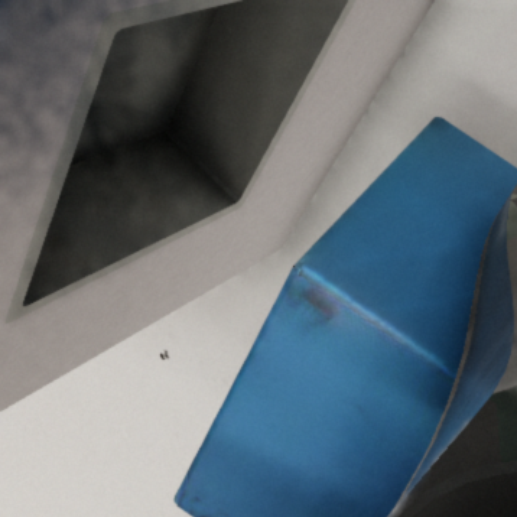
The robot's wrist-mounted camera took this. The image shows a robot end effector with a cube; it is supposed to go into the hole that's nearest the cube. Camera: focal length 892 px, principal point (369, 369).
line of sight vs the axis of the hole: 67°
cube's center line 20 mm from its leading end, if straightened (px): (401, 400)
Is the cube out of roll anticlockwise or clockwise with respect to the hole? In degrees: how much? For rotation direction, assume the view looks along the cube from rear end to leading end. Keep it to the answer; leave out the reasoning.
clockwise, 2°
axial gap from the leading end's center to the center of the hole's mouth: 29.7 mm
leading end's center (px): (305, 304)
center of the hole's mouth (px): (193, 138)
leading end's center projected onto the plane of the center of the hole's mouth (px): (167, 167)
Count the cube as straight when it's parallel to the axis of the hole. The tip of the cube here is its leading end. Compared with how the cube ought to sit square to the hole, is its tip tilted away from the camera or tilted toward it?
Toward it
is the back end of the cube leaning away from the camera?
yes
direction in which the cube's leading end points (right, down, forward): [-0.83, -0.56, 0.00]
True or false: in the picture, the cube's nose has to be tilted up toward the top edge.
True
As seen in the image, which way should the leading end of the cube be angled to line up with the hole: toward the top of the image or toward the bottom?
top
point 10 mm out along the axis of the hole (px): (240, 184)
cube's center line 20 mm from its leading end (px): (417, 380)
